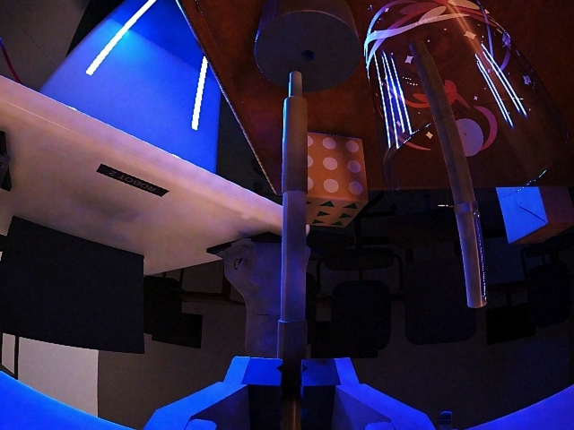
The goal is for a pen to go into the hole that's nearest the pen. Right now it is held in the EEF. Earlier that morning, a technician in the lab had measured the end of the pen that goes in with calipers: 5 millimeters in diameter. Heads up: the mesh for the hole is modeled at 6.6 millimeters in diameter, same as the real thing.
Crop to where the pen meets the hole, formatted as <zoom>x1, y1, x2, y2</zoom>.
<zoom>250, 20, 380, 150</zoom>
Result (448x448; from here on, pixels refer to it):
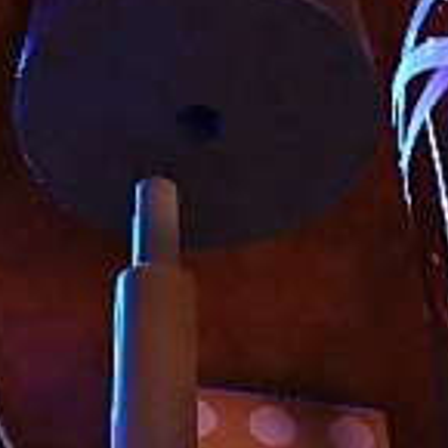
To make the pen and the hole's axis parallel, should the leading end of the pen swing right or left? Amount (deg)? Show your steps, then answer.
Leading end at (156, 188)
20 mm back along its center line: (156, 325)
If it were straight, that would be at (154, 307)
The difference has a component of 1.5 px right
At about 9.36 px/mm, that's 1.5 / 9.36 = 0.2 mm
Its rear end leans asin(0.2 / 20) = 1° that way, so its leading end points left
=> Right, 1°
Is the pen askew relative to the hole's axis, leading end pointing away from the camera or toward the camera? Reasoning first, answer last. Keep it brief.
If it were straight, the pen would be seen about 40° from end-on
It's seen about 49° from end-on
Its rear end leans 49 - 40 = 9° away from the camera, so its leading end points toward the camera
=> Toward
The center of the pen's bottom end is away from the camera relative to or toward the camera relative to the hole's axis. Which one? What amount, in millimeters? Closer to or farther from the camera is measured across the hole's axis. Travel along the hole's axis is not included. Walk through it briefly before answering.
Leading end at (156, 188), hole at (198, 124)
Gap along the axis ≈ 19.2 mm
Pushed straight in, it lands at (158, 98)
Its miss has a component of 26.2 px toward the camera
Scale that way ≈ 5.84 px/mm
Offset = 26.2 / 5.84 = 4.5 mm
=> Toward, 4.5 mm
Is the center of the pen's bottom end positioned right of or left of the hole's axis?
Left
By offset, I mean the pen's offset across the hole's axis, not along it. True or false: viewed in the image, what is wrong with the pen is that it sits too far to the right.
False
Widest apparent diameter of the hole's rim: 50 px
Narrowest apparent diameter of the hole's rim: 38 px
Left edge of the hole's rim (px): (173, 124)
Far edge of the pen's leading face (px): (157, 200)
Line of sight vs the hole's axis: 36°
